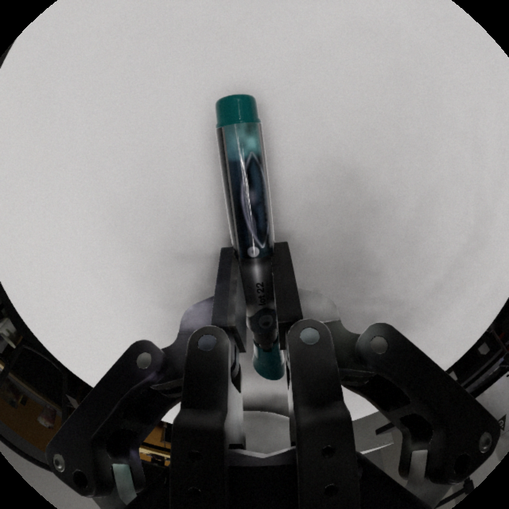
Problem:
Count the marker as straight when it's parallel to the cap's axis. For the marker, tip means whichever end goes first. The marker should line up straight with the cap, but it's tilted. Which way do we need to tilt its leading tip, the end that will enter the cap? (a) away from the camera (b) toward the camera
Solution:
a

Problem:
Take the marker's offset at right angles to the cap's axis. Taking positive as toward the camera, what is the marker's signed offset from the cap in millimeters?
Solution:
+9.7 mm

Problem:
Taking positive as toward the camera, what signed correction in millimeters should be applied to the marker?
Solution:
-9.7 mm
